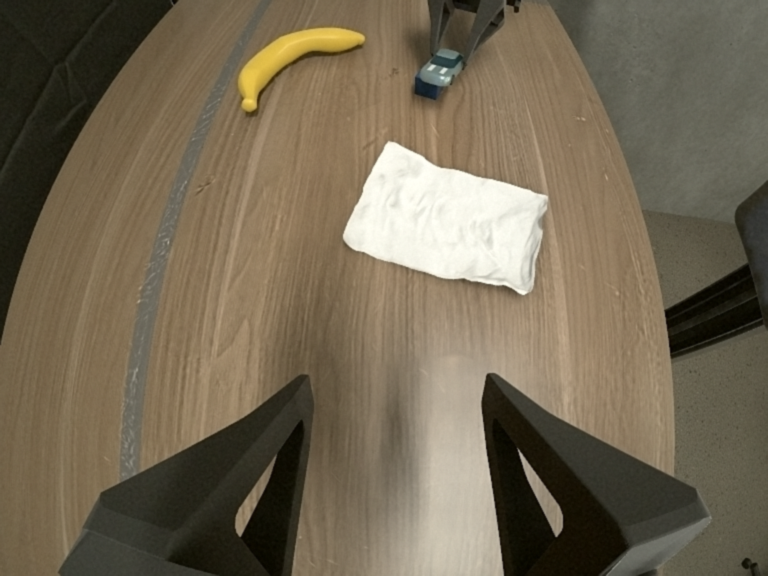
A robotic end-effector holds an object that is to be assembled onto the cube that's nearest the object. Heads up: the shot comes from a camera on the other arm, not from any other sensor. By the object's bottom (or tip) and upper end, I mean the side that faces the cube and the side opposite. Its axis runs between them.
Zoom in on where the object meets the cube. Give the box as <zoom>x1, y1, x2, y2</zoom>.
<zoom>380, 30, 490, 140</zoom>
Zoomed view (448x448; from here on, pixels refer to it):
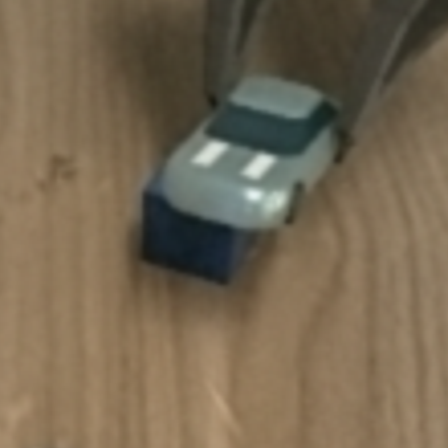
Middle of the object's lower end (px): (258,174)
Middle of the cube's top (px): (205,176)
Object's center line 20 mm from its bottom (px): (268,104)
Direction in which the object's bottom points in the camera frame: [-0.03, 0.50, 0.87]
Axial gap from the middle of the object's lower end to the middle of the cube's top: 10 mm
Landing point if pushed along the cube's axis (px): (255,203)
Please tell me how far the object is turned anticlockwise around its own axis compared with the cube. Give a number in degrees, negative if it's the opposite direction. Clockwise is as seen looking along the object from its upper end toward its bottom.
-1
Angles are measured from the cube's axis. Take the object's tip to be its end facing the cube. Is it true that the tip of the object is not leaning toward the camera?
No
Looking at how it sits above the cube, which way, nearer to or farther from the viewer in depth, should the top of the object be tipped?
Toward the viewer
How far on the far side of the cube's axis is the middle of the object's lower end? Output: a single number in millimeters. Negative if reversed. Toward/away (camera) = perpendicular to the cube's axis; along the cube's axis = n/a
-10
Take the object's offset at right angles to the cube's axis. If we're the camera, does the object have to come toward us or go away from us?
away from us
